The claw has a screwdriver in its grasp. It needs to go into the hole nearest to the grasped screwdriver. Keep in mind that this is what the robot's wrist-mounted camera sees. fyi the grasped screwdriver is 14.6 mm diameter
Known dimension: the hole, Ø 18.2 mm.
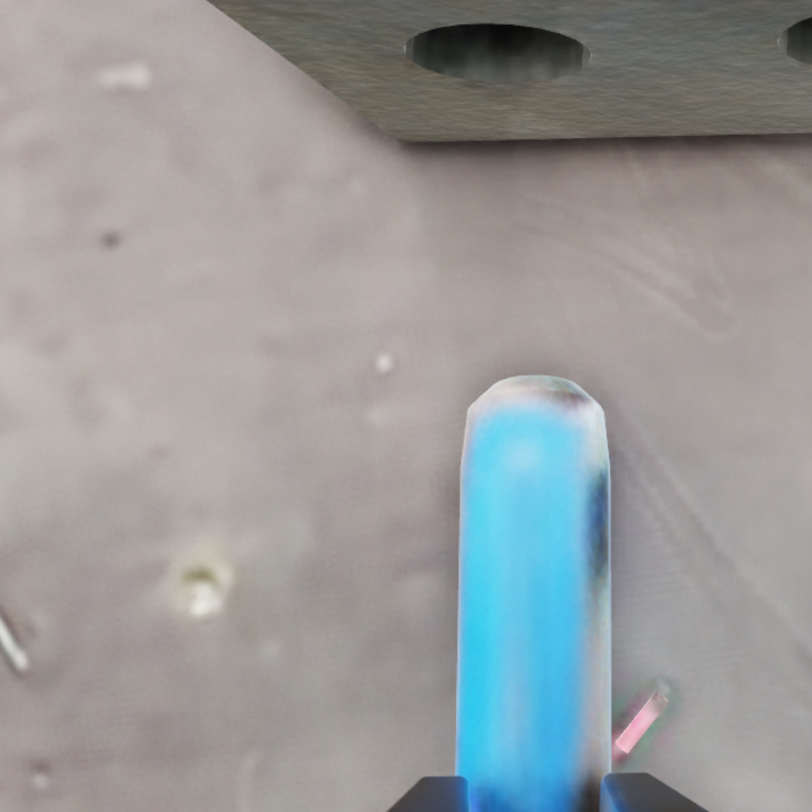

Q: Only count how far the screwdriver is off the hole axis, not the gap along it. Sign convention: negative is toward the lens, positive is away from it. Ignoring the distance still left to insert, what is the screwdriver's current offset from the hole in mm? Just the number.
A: 1.5

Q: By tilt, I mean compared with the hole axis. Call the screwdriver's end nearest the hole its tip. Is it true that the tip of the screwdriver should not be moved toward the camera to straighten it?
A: No

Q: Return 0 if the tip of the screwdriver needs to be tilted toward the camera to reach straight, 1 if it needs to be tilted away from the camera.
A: 0

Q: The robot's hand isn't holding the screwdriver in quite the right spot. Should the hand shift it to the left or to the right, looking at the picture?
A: It should shift it to the left.

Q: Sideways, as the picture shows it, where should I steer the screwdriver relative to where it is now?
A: Further left

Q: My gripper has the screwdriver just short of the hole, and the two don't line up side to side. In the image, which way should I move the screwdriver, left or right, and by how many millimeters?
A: Left, 5.0 mm
